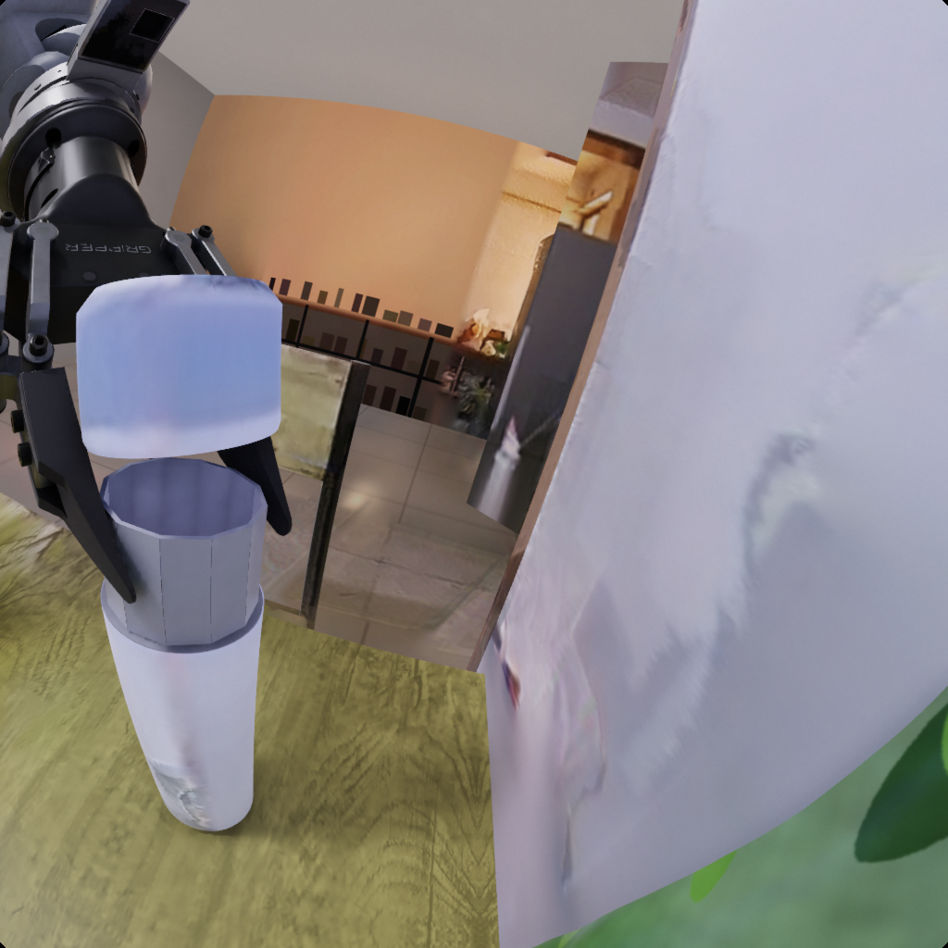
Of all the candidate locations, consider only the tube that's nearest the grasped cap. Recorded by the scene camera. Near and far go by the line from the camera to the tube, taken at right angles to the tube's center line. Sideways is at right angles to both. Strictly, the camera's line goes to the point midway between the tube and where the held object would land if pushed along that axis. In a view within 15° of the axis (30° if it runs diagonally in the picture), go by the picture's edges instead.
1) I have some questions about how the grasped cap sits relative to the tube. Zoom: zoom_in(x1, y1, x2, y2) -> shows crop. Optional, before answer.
zoom_in(0, 240, 380, 620)
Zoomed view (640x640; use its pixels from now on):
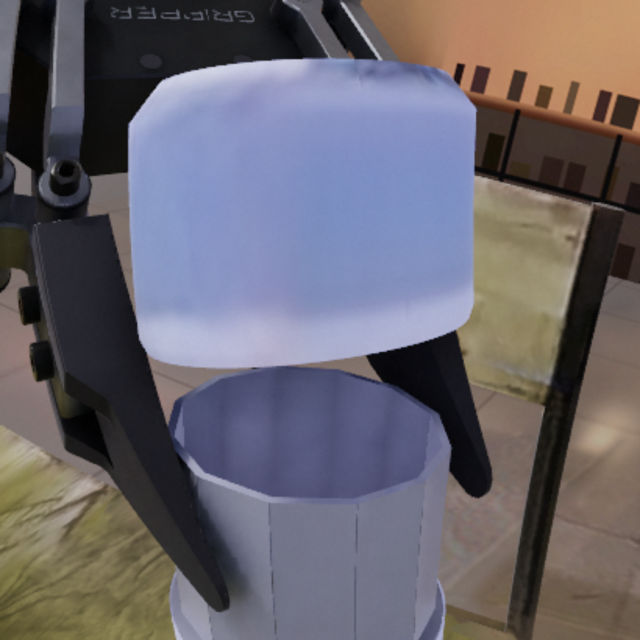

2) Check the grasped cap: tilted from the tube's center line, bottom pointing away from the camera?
No

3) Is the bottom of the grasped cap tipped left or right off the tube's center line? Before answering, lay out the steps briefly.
Bottom at (306, 324)
30 mm back along its center line: (302, 115)
If it were straight, that would be at (337, 117)
The difference has a component of 35.9 px left
At about 6.77 px/mm, that's 35.9 / 6.77 = 5.3 mm
Its rear end leans asin(5.3 / 30) = 10° that way, so its bottom points right
So: Right

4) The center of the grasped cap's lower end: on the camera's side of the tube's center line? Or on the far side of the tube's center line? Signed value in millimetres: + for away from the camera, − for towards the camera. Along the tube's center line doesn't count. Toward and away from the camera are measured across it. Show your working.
Bottom at (306, 324), tube at (308, 424)
Gap along the axis ≈ 15.3 mm
Pushed straight on, it lands at (299, 419)
Its miss has a component of 5.1 px away from the camera
Scale that way ≈ 2.95 px/mm
Offset = 5.1 / 2.95 = 1.7 mm
So: 1.7
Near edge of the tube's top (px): (307, 505)
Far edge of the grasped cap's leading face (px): (314, 297)
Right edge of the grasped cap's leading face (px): (470, 310)
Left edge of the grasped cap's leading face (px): (145, 341)
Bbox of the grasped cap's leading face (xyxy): [142, 294, 472, 369]
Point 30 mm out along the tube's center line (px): (328, 229)
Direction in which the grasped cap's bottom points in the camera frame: [-0.07, 0.96, 0.28]
